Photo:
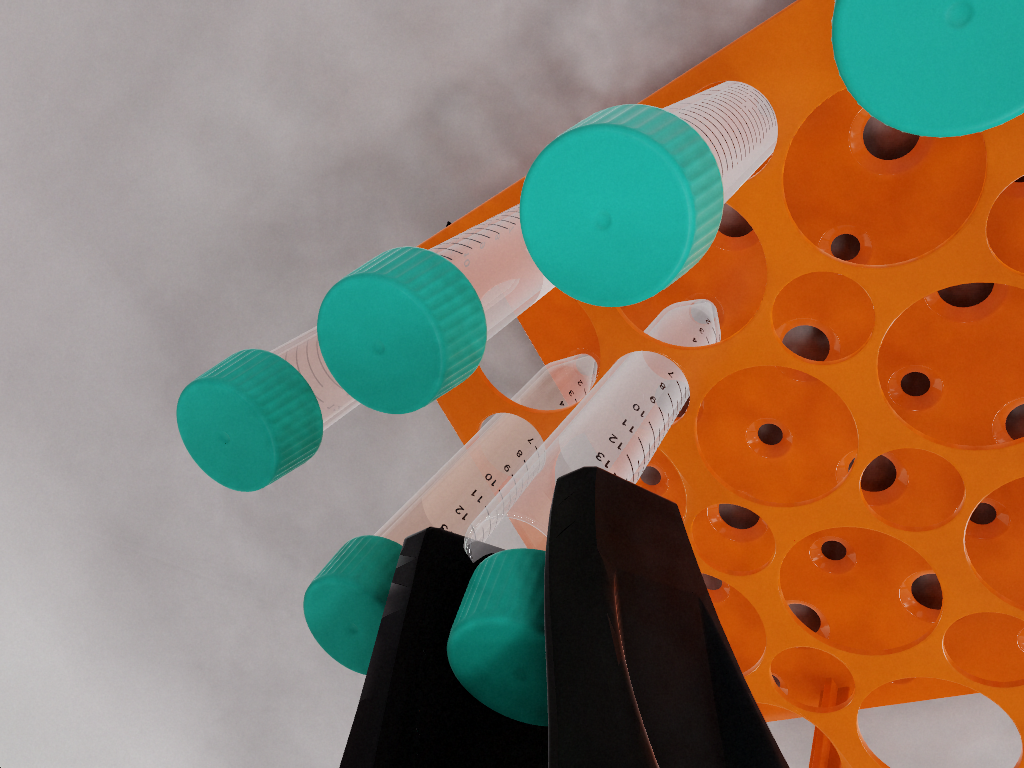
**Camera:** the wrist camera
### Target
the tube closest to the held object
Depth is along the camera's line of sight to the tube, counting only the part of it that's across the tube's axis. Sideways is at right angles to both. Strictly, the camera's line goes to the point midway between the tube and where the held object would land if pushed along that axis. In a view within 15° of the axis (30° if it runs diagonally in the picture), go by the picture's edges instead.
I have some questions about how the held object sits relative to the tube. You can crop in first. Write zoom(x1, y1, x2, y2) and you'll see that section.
zoom(390, 438, 720, 768)
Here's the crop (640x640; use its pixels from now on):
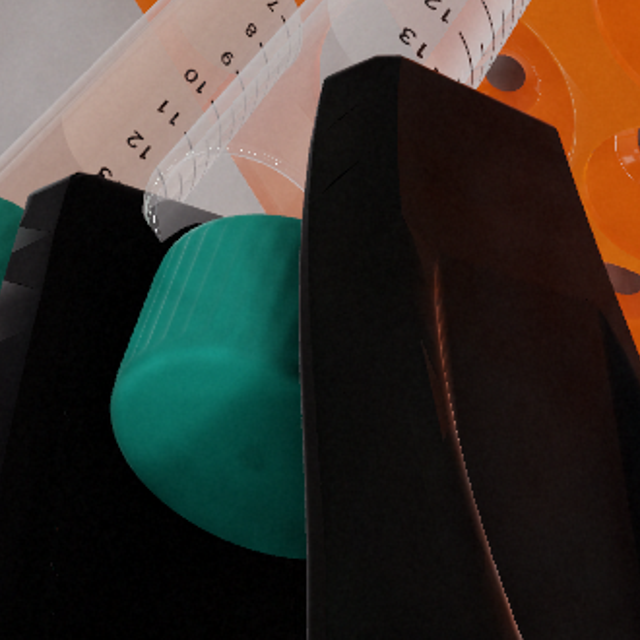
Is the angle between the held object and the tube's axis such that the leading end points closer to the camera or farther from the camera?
closer
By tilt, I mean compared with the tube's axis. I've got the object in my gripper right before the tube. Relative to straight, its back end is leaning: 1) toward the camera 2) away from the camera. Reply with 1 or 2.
2
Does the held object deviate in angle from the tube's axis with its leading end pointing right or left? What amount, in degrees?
9° left
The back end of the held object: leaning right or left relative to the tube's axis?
right
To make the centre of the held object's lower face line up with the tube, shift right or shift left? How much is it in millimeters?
7 mm left
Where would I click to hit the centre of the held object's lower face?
(303, 328)
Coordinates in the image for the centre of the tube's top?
(244, 241)
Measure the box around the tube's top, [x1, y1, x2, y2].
[143, 143, 353, 338]
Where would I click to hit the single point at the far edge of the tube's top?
(200, 310)
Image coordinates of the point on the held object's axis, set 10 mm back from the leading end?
(257, 445)
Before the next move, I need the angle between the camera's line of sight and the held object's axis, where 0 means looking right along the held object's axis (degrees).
51
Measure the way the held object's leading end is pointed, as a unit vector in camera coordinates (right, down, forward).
[0.32, -0.53, 0.78]
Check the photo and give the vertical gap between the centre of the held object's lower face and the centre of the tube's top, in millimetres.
4
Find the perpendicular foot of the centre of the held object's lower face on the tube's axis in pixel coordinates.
(221, 273)
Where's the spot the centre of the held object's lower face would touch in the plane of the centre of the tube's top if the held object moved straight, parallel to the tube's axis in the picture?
(324, 294)
